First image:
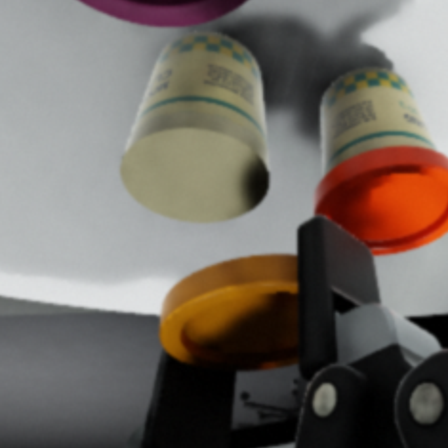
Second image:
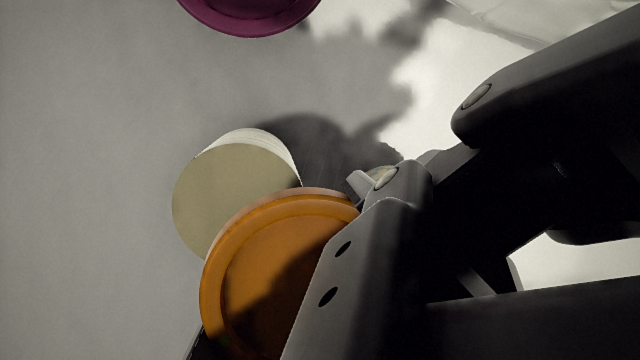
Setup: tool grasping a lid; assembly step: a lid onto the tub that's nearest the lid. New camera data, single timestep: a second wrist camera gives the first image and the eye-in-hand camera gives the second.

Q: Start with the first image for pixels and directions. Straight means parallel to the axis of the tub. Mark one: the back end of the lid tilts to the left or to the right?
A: right
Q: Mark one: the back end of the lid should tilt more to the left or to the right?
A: left
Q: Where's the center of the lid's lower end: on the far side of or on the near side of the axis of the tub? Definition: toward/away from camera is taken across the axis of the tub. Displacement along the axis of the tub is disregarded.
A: far side
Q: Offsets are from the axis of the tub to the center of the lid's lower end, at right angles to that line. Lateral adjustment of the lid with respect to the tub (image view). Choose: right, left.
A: Left
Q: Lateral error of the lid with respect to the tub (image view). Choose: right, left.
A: Right
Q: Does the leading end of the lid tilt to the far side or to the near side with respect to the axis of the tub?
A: far side
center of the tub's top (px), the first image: (197, 181)
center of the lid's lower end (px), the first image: (263, 308)
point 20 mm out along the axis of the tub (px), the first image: (190, 237)
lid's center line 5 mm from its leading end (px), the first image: (265, 326)
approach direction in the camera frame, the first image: [-0.08, -0.77, 0.63]
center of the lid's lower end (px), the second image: (304, 284)
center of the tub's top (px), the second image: (239, 208)
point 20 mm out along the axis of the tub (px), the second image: (233, 231)
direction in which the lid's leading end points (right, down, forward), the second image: [-0.15, -0.23, 0.96]
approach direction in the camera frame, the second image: [-0.08, -0.26, 0.96]
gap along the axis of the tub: 37.8 mm
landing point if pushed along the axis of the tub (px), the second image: (299, 230)
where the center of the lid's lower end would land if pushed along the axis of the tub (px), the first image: (263, 194)
